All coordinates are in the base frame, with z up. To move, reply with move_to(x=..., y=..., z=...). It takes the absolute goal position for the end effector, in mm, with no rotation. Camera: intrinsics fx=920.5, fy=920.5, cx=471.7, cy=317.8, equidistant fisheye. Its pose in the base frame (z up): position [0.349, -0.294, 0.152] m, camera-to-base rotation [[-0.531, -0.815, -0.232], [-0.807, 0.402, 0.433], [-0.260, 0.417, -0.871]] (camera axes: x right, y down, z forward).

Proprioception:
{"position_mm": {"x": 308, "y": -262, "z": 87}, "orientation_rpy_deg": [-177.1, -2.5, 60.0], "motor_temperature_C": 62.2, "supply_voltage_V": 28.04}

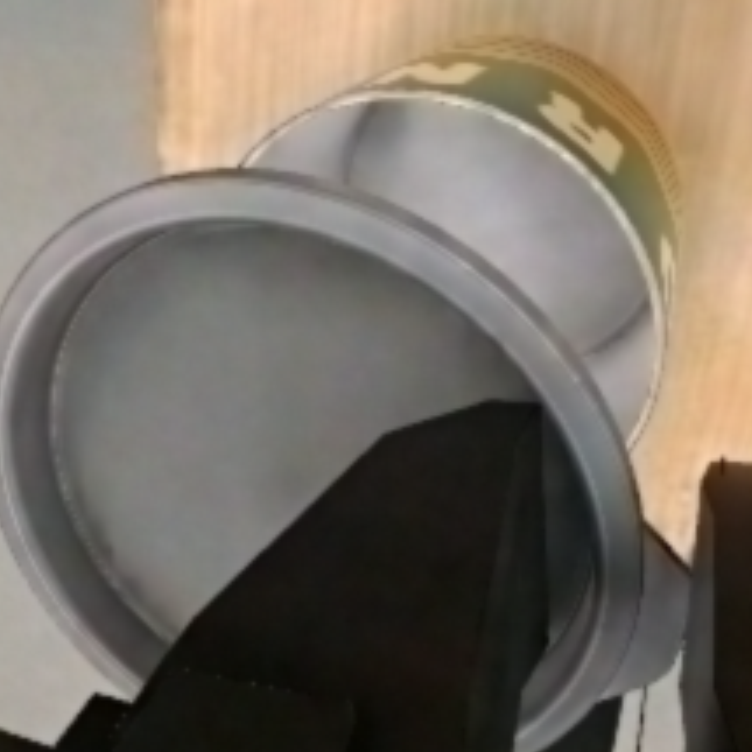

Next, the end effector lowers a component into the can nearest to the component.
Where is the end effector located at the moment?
{"x": 308, "y": -262, "z": 87}

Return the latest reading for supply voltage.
28.04 V

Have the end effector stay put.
move_to(x=308, y=-262, z=87)

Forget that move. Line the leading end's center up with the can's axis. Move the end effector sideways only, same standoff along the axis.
move_to(x=308, y=-262, z=87)
